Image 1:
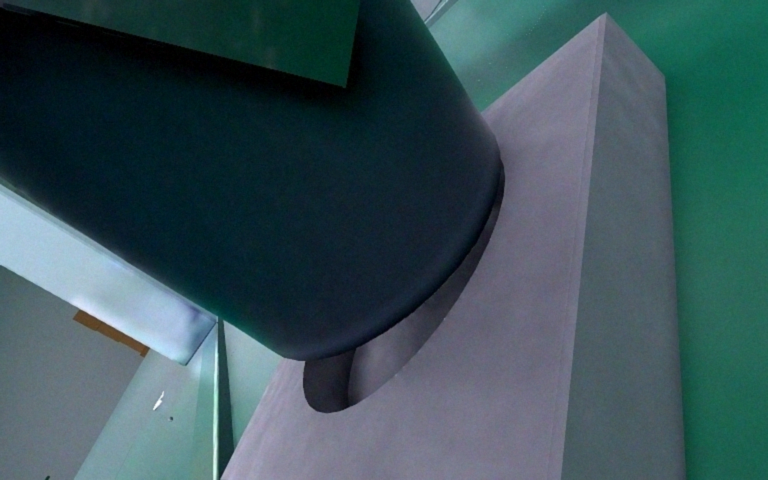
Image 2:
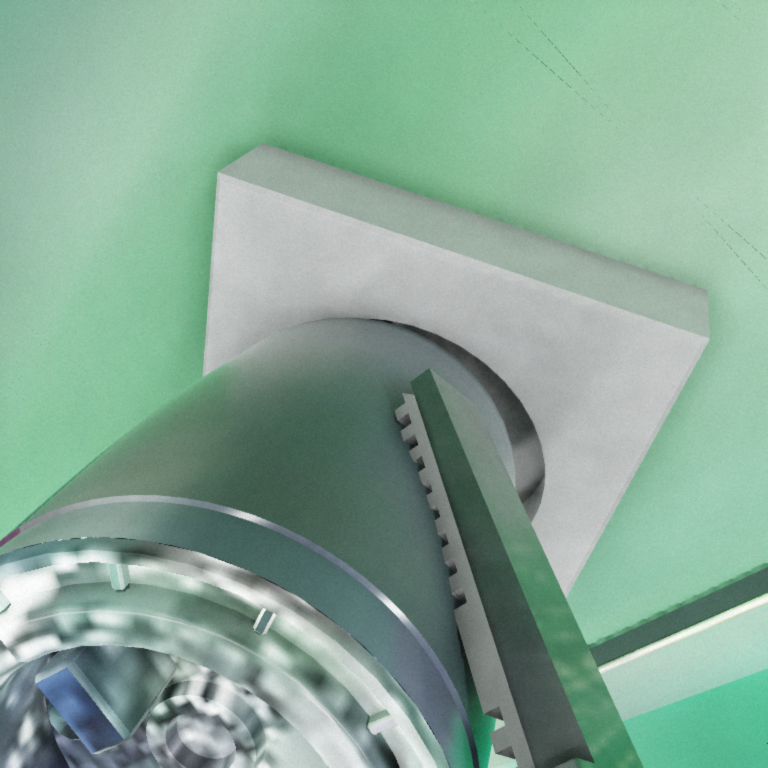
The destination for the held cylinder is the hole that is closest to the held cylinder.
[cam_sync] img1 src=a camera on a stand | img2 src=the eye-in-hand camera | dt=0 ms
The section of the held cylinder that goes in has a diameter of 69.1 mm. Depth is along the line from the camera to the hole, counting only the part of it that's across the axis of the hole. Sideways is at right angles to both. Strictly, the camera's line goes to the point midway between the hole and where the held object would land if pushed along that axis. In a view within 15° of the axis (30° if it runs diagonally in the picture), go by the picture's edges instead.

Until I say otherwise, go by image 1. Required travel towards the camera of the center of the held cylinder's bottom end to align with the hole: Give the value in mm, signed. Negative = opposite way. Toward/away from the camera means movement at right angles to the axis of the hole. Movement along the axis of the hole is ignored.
2.1
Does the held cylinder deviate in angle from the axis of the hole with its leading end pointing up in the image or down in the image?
Down
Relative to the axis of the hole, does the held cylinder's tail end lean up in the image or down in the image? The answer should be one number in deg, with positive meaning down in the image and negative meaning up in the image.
-7
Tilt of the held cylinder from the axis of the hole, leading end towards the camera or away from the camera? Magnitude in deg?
Away, 15°
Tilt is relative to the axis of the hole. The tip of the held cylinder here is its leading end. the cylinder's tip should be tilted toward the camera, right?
yes
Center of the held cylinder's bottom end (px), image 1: (368, 227)
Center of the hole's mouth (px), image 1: (391, 268)
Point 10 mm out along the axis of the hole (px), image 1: (357, 244)
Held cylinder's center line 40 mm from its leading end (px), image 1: (236, 95)
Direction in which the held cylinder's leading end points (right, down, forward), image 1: [0.61, 0.60, 0.52]
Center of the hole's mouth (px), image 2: (388, 456)
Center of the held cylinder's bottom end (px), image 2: (354, 470)
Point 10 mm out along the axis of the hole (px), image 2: (374, 484)
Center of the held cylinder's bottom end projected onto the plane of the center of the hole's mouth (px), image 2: (368, 444)
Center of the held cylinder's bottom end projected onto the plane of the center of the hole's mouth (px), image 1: (400, 250)
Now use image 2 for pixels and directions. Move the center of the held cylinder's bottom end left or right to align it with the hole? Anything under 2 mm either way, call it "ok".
Right
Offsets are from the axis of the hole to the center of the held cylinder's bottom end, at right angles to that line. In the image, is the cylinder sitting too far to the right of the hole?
No
